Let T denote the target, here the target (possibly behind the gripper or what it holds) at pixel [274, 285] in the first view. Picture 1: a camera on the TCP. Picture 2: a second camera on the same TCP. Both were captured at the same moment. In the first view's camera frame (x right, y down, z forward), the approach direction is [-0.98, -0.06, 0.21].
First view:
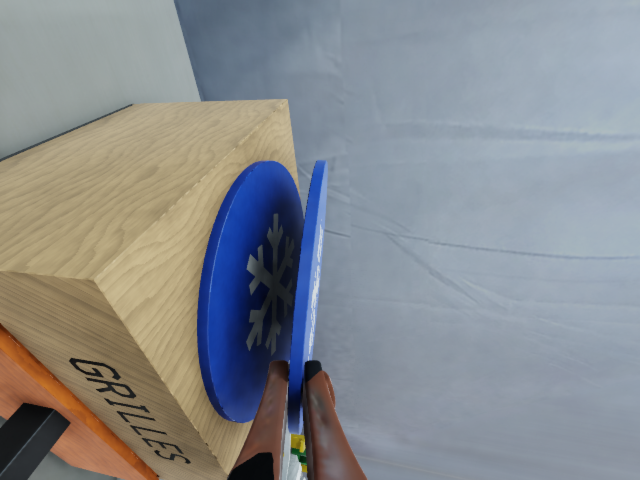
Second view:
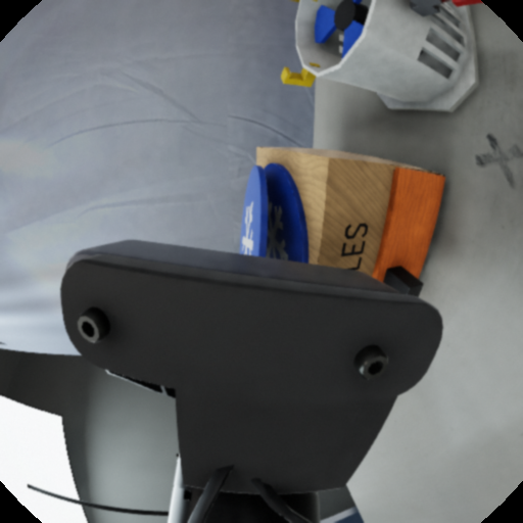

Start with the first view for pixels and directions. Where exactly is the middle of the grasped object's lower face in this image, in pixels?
(307,288)

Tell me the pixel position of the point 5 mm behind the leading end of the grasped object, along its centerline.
(316,289)

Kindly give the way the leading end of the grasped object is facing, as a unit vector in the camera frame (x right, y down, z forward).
[-1.00, -0.09, 0.04]

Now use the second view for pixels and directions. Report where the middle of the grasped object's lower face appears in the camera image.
(251,242)

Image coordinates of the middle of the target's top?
(272,238)

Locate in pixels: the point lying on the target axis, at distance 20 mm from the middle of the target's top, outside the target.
(252,240)

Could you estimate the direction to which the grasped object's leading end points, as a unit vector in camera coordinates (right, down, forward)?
[0.98, 0.05, 0.18]

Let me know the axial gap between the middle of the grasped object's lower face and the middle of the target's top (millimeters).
21.4 mm

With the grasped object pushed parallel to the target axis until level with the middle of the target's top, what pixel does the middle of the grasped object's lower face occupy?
(272,240)

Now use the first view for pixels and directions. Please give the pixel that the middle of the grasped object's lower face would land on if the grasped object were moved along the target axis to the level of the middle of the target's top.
(273,285)

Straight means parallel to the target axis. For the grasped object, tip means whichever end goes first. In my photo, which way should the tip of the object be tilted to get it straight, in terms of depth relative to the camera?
Away from the camera

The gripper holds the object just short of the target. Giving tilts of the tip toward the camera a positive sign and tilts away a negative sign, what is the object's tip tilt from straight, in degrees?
+10.1°

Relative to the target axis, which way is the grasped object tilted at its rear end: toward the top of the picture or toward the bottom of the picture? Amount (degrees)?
down, 0.1 deg
